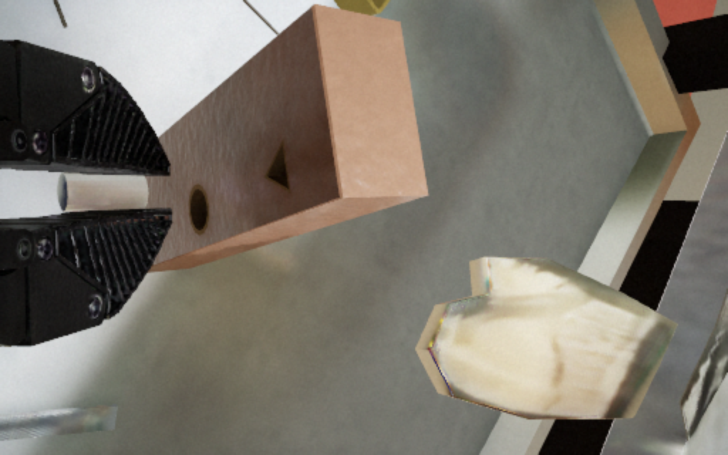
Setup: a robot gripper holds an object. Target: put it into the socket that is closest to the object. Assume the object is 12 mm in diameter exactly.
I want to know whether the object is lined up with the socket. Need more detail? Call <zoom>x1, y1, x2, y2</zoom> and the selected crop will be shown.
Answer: <zoom>0, 80, 210, 290</zoom>
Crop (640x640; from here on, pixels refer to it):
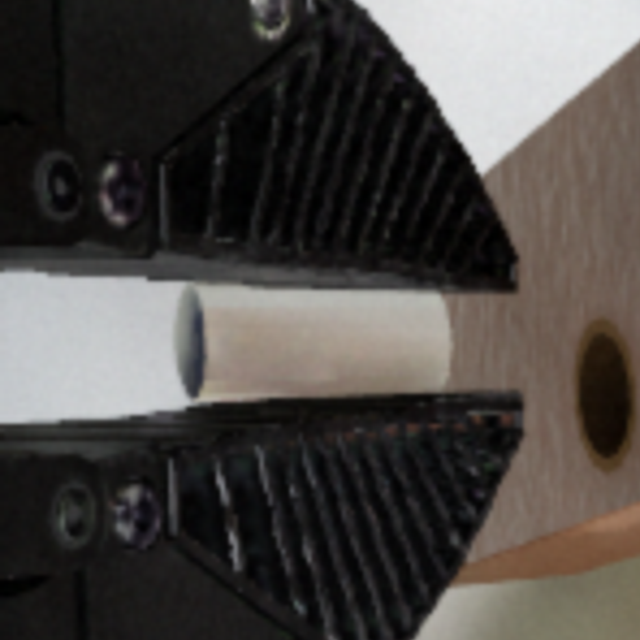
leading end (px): (436, 341)
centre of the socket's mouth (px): (603, 395)
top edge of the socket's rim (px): (601, 332)
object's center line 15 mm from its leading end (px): (291, 342)
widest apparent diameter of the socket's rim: 126 px
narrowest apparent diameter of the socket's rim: 50 px
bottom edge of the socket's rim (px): (606, 458)
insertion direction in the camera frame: [0.78, -0.06, 0.62]
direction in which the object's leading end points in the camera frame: [0.77, -0.04, 0.64]
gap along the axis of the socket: 18.3 mm
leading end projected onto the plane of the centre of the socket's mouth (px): (595, 338)
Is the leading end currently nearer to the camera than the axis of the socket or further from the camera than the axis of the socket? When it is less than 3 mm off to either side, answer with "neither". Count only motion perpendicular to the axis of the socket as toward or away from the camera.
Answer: neither
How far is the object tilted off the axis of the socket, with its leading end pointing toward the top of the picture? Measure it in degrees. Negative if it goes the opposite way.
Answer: -0.9
